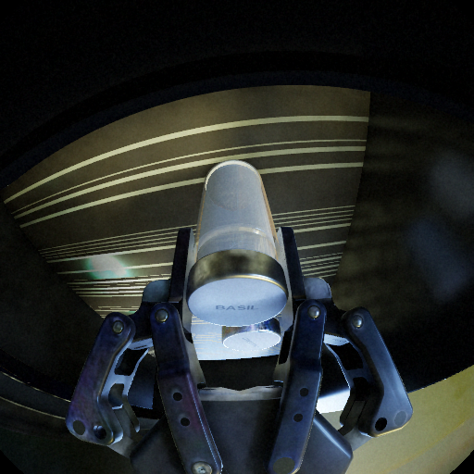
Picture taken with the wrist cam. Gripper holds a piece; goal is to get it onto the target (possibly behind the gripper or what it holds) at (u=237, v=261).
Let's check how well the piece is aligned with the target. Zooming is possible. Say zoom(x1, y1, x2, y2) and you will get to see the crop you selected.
zoom(130, 180, 310, 360)
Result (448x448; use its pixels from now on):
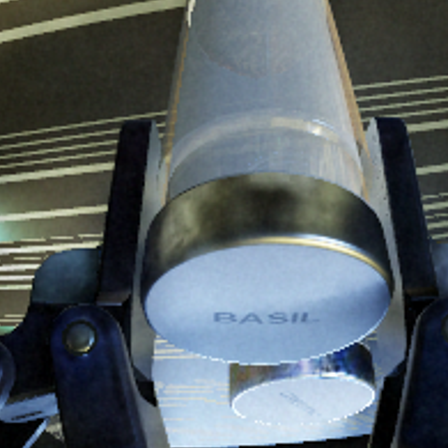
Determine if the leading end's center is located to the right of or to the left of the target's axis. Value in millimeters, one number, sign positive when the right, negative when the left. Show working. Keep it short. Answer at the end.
Leading end at [265, 251], target at [266, 202]
Gap along the axis ≈ 10.2 mm
Pushed straight on, it lands at [263, 209]
Its miss has a component of 3.6 px to the left
Scale that way ≈ 5.07 px/mm
Offset = 3.6 / 5.07 = 0.7 mm
Answer: -0.7
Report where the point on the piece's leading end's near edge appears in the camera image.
[260, 168]
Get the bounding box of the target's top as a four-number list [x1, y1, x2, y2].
[159, 122, 373, 263]
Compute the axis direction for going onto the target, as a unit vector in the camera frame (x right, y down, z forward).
[-0.04, -0.68, 0.74]
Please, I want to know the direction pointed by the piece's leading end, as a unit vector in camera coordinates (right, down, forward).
[-0.04, -0.68, 0.73]
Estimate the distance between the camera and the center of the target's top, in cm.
10.7 cm
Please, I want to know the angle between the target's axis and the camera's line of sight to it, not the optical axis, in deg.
49
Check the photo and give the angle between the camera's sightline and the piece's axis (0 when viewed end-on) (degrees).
55
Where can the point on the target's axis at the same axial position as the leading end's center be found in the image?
[268, 244]
